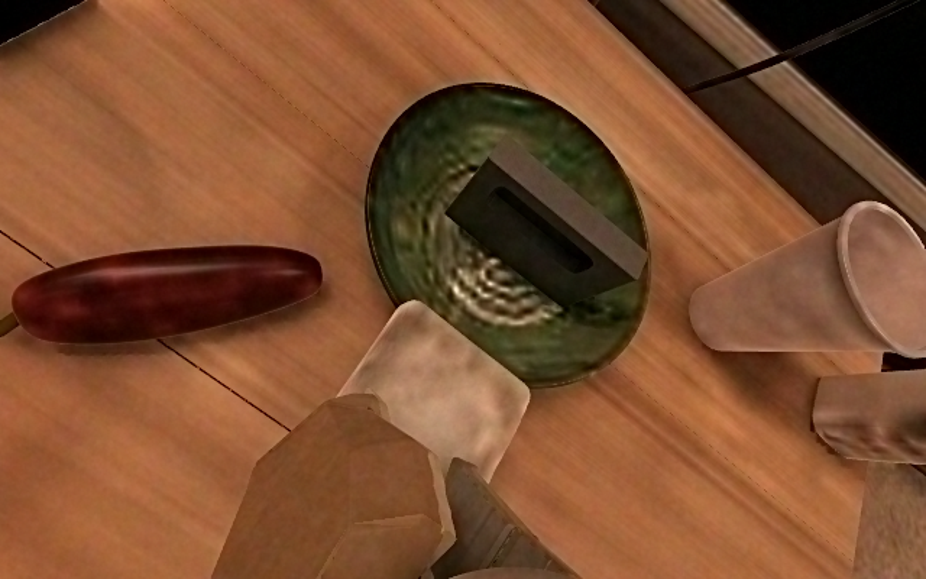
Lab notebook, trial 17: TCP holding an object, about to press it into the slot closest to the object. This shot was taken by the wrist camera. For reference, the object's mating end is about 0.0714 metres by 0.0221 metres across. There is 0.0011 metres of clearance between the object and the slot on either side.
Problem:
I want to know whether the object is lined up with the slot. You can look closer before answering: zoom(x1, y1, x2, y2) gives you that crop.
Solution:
zoom(280, 0, 750, 470)
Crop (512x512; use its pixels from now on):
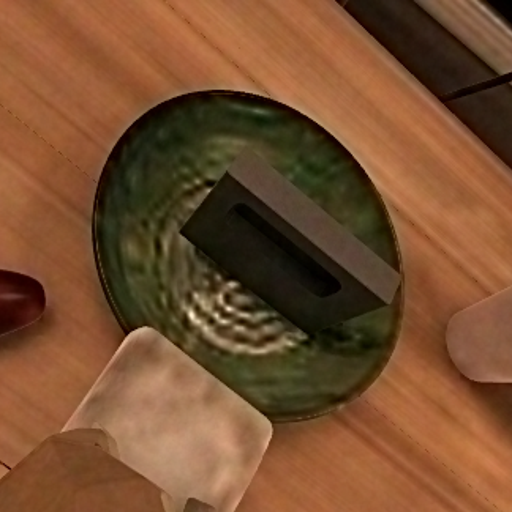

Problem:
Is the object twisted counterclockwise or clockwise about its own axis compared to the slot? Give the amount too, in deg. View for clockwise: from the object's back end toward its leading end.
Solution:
5.0° clockwise

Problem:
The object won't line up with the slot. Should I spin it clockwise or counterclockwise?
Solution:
Spin it 5.0° counterclockwise.

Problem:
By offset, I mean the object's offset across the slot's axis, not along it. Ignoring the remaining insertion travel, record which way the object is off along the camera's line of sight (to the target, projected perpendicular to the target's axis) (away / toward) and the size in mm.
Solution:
Toward, 26.9 mm

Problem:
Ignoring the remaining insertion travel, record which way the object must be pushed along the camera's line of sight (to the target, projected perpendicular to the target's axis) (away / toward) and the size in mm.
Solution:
Away, 26.9 mm

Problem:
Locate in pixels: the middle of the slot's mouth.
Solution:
(282, 252)

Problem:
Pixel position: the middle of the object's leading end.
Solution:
(207, 376)

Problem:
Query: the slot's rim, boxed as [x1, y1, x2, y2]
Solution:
[225, 203, 340, 297]

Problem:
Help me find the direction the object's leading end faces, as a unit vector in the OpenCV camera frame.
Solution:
[0.50, -0.76, 0.40]

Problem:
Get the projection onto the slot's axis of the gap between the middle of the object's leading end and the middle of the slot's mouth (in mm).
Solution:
91.2

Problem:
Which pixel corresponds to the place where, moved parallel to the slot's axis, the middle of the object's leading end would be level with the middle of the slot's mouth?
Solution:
(299, 224)

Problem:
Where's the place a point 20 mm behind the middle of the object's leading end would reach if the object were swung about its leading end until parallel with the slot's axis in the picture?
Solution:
(181, 417)
